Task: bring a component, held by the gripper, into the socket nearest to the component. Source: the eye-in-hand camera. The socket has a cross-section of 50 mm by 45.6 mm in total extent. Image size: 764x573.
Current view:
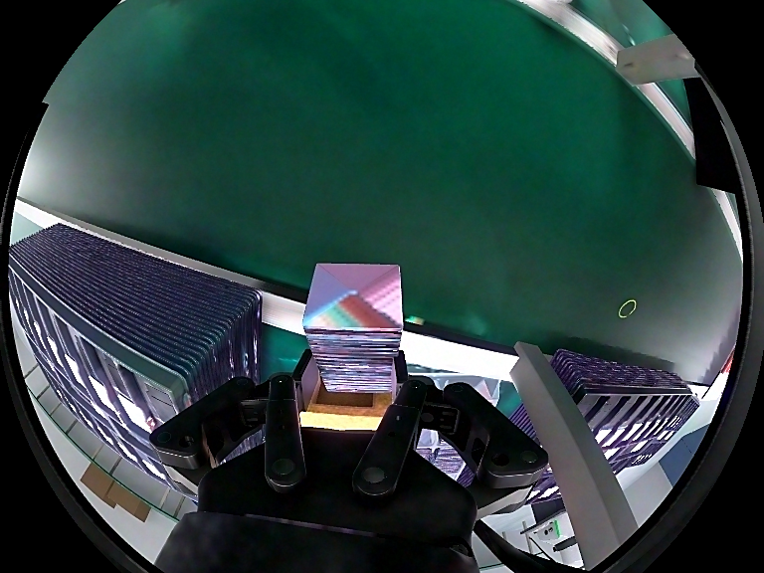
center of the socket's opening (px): (342, 384)
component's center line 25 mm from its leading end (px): (359, 351)
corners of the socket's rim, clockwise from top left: (318, 364), (374, 367), (372, 407), (307, 402)
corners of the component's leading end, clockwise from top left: (332, 341), (390, 343), (391, 393), (326, 391)
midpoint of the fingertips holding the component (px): (354, 362)
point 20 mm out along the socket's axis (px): (341, 366)
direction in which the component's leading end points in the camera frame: [-0.03, 0.68, 0.73]
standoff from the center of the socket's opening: 17.2 mm
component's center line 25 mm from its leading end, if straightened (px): (359, 341)
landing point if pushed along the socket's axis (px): (360, 381)
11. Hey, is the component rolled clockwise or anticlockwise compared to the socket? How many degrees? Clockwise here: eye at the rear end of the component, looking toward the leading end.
1 degree anticlockwise
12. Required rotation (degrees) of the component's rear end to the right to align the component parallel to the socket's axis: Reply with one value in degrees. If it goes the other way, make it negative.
3
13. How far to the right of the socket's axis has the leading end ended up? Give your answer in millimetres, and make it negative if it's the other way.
14.6
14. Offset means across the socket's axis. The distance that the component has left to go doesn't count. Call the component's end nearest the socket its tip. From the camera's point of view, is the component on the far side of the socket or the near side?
The far side
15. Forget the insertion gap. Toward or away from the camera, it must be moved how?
Toward the camera
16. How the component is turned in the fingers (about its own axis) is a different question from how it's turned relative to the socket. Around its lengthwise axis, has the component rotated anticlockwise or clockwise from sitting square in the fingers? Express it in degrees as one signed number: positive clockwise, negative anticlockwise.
0
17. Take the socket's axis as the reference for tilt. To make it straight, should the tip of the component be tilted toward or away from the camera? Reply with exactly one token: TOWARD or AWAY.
TOWARD
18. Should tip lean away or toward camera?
toward
